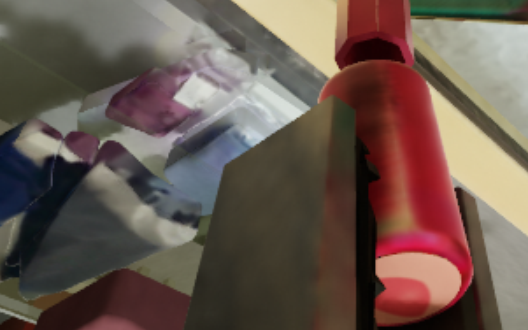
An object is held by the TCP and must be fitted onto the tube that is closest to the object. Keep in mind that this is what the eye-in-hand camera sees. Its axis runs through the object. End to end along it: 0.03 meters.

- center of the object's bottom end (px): (374, 101)
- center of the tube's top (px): (374, 60)
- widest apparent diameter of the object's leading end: 113 px
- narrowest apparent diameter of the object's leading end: 82 px
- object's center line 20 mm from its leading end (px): (389, 213)
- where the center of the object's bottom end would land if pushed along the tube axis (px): (373, 59)
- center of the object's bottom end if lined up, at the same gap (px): (375, 102)
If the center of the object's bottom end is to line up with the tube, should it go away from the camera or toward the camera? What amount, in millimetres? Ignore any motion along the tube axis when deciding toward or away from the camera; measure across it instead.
0.2 mm away
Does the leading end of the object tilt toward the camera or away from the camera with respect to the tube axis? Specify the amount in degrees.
3.8° away
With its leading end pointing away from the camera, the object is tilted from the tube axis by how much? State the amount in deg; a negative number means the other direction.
3.8
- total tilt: 6.1°
